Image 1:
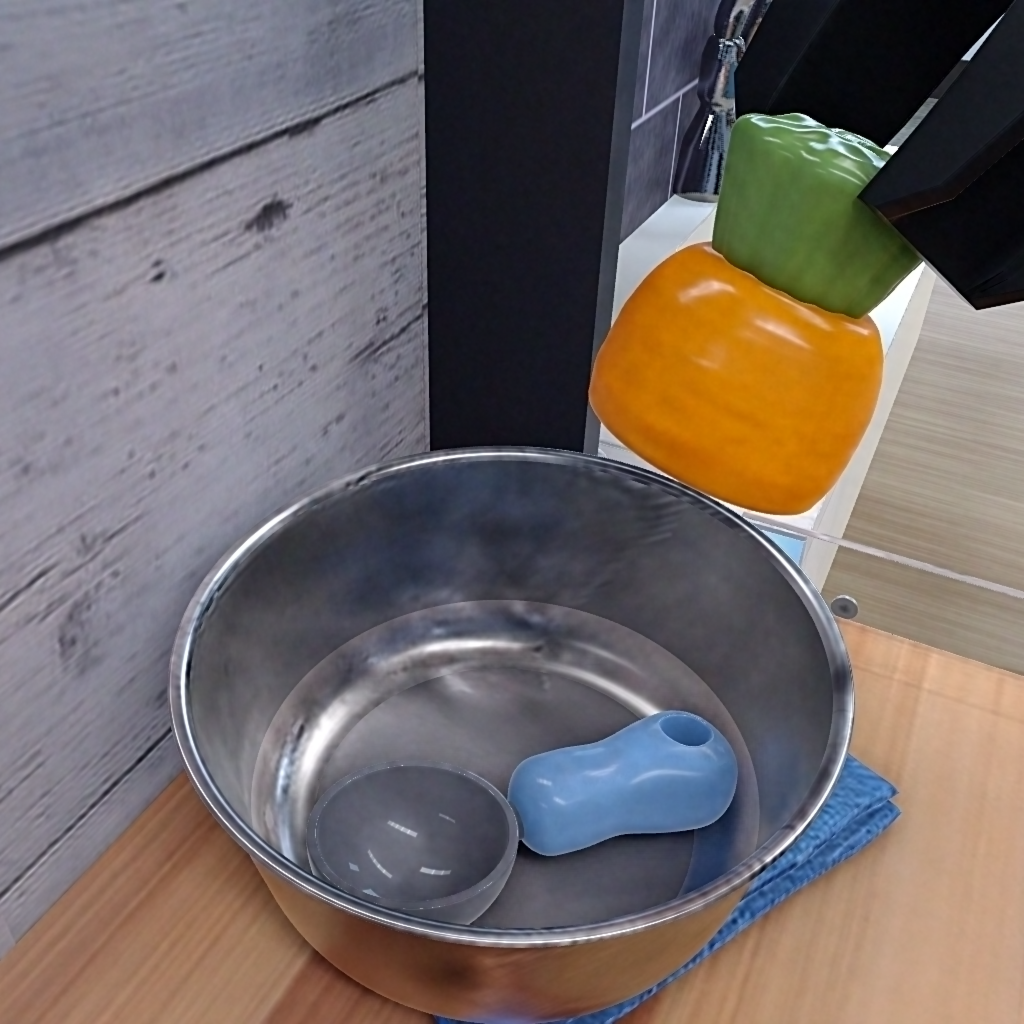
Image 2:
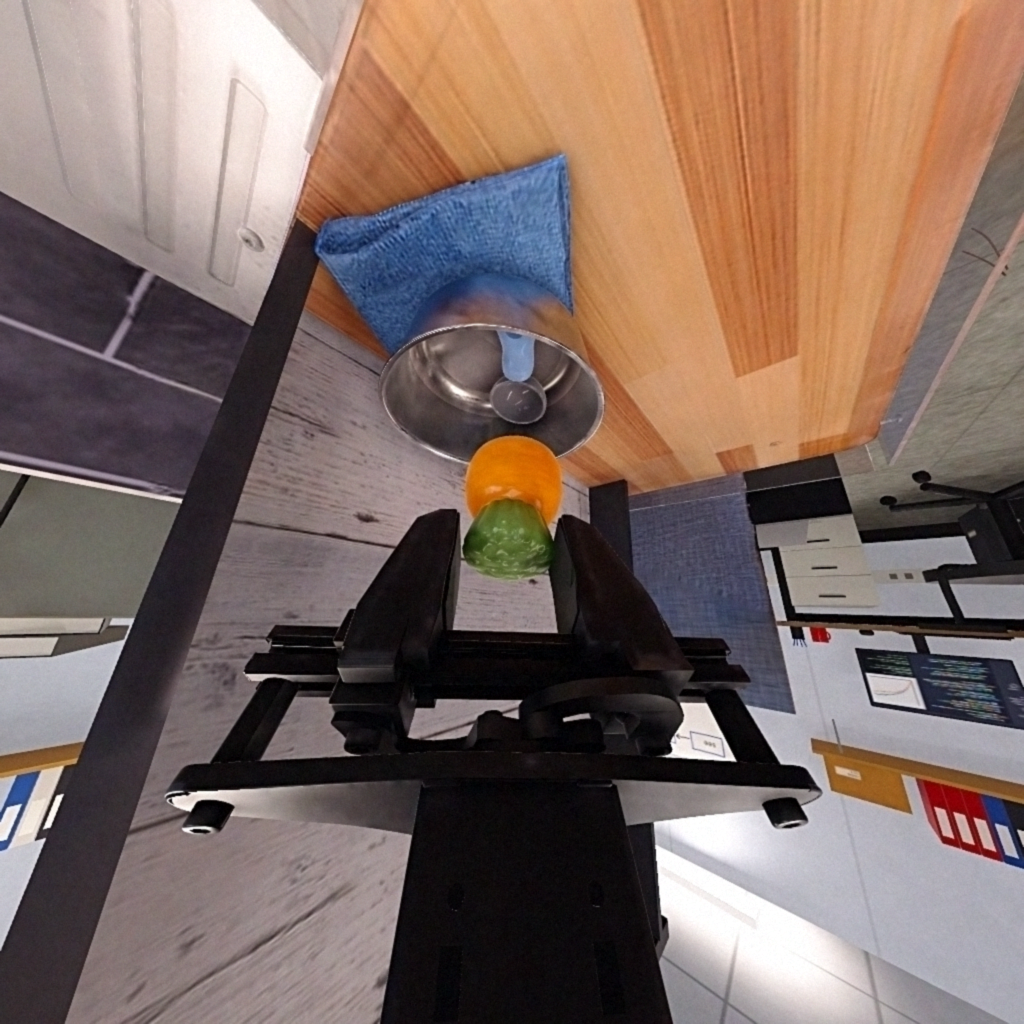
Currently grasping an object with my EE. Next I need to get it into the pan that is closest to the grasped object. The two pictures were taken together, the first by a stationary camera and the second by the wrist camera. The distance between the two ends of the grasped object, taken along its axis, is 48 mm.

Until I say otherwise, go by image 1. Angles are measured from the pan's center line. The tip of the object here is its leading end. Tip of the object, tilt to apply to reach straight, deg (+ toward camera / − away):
-12°
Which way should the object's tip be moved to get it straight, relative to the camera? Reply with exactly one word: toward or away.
away
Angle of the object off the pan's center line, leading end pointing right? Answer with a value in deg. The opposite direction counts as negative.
-19
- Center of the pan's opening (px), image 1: (515, 634)
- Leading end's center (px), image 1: (695, 455)
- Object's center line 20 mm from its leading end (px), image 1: (760, 335)
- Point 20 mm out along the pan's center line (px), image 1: (519, 543)
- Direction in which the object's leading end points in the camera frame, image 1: [-0.38, 0.82, 0.43]
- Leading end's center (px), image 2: (514, 468)
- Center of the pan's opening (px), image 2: (494, 419)
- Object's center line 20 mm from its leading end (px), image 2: (513, 503)
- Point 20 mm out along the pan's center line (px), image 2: (492, 452)
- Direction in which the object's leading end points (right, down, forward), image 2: [0.03, -0.76, 0.65]
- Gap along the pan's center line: 39 mm
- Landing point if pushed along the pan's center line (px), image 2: (517, 391)
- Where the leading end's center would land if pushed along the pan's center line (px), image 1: (663, 647)
